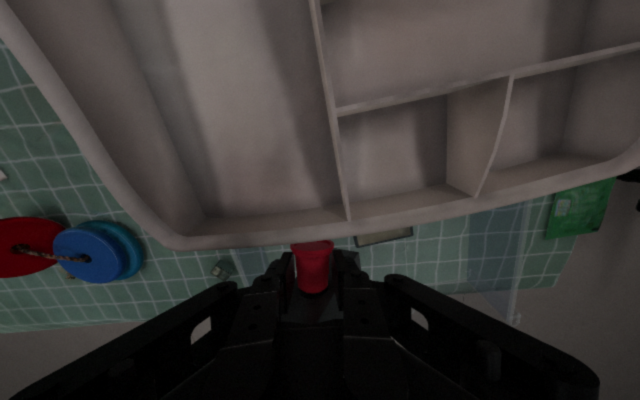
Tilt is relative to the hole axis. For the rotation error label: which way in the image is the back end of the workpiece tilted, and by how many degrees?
Right, 11°

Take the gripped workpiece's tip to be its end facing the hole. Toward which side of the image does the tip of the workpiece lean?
Left

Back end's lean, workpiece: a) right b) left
a

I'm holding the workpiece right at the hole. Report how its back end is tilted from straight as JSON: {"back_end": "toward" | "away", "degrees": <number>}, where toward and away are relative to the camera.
{"back_end": "away", "degrees": 13}

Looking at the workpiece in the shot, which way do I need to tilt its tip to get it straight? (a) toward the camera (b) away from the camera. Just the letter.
b

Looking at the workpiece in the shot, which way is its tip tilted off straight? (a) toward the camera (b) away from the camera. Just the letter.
a

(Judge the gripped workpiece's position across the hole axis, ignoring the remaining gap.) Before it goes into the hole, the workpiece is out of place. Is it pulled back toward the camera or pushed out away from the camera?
Pulled back

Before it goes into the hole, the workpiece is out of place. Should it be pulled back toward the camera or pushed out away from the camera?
Pushed out

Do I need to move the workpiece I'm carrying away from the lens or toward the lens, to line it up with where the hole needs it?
I need to move it away from the lens.
